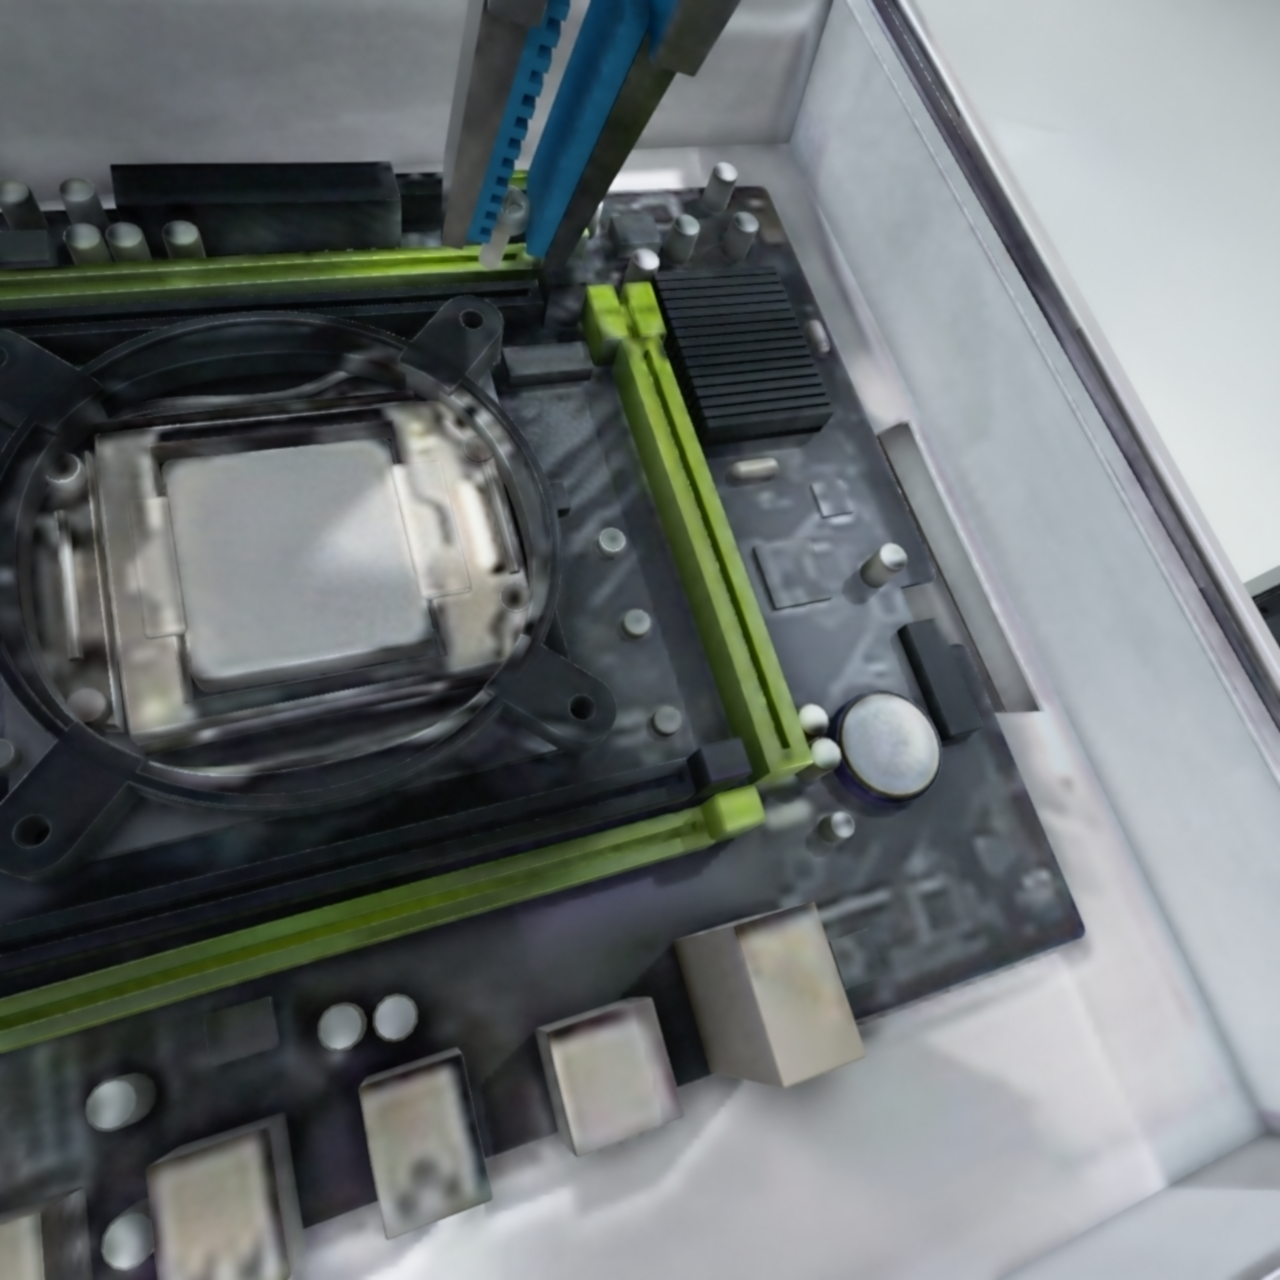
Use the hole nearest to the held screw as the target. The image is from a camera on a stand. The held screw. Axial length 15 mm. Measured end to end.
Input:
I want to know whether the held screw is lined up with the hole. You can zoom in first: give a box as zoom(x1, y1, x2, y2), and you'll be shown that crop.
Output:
zoom(380, 90, 640, 350)
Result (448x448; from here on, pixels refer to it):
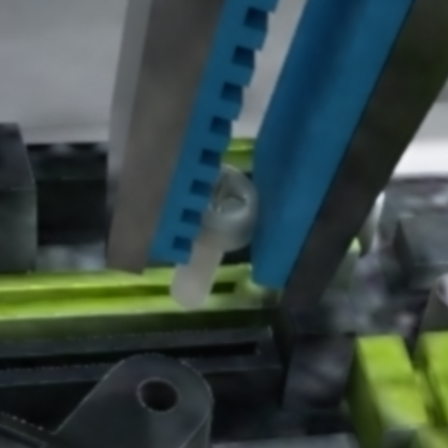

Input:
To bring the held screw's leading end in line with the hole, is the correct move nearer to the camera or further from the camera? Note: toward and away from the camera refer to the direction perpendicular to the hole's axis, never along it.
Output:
nearer

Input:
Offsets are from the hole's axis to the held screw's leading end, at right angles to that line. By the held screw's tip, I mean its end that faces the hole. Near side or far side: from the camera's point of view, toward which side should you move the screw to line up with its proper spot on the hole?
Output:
Near side

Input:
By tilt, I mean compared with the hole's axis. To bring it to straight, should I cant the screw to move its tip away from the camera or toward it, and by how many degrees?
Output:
Tip toward the camera, 5°

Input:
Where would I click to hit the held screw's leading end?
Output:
[187, 295]

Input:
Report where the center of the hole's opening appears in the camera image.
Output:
[158, 395]

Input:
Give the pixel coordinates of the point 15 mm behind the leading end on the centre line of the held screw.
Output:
[220, 193]

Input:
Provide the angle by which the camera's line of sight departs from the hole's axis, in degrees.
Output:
41°

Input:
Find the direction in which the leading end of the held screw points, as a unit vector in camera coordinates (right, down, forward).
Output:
[-0.36, 0.27, 0.89]

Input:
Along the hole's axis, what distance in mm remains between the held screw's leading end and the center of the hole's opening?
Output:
12.7 mm

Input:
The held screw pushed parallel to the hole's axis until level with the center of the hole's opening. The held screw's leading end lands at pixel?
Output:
[178, 380]
